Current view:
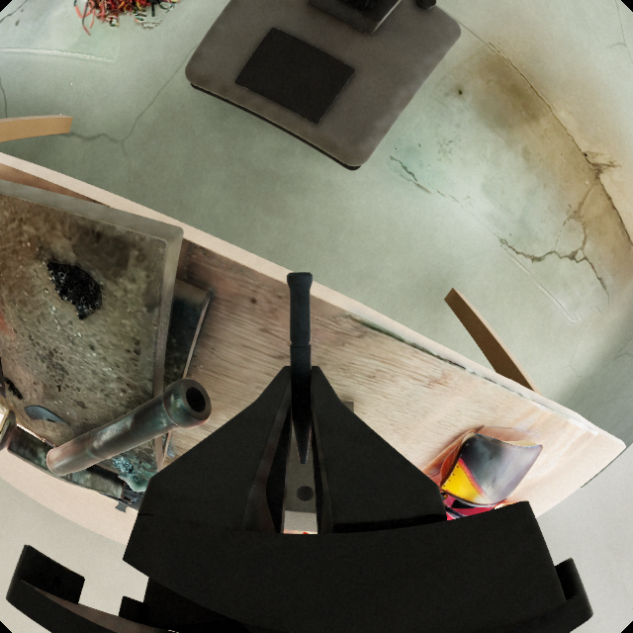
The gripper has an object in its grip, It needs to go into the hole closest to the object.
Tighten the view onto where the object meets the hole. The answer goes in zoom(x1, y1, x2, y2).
zoom(210, 380, 360, 530)
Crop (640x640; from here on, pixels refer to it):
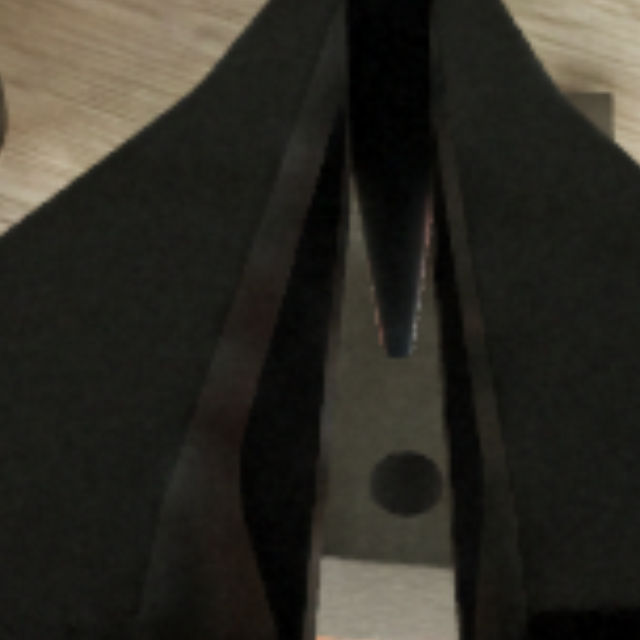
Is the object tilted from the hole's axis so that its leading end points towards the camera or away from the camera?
towards
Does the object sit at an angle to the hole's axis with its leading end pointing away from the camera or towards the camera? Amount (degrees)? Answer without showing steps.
20.9° towards
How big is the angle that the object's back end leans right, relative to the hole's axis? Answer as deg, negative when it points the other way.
1.2
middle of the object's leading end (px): (398, 349)
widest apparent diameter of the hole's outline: 76 px
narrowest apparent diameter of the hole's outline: 65 px
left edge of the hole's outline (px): (368, 485)
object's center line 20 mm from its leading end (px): (393, 182)
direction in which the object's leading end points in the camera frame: [0.00, 0.98, 0.18]
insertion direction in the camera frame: [0.00, 0.85, 0.52]
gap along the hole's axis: 32.9 mm
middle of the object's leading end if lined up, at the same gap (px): (398, 349)
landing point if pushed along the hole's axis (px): (406, 484)
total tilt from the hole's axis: 20.9°
